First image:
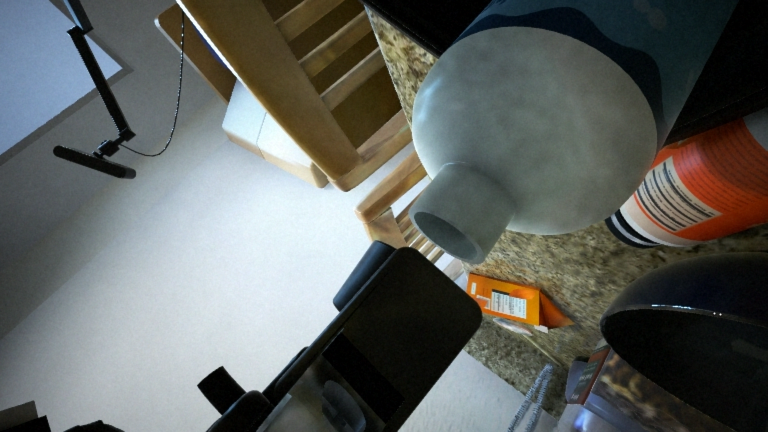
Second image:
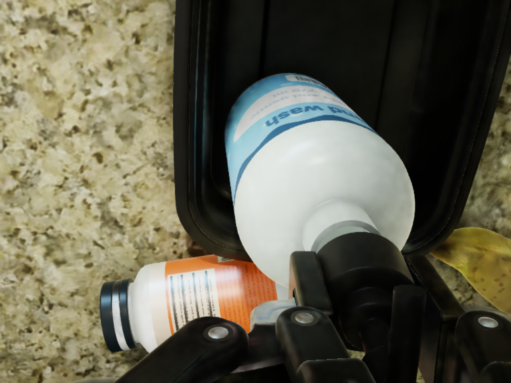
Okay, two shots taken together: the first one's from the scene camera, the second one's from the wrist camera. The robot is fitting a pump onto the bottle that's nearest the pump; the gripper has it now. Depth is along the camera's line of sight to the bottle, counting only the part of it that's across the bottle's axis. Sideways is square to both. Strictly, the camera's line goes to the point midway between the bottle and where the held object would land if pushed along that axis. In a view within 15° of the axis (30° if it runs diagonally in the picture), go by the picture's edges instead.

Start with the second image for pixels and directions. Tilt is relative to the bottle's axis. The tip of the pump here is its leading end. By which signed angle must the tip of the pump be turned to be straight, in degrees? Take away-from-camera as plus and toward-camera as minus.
+2°
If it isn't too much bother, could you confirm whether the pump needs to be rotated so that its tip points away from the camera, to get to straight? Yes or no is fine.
Yes
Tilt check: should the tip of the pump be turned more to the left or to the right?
left
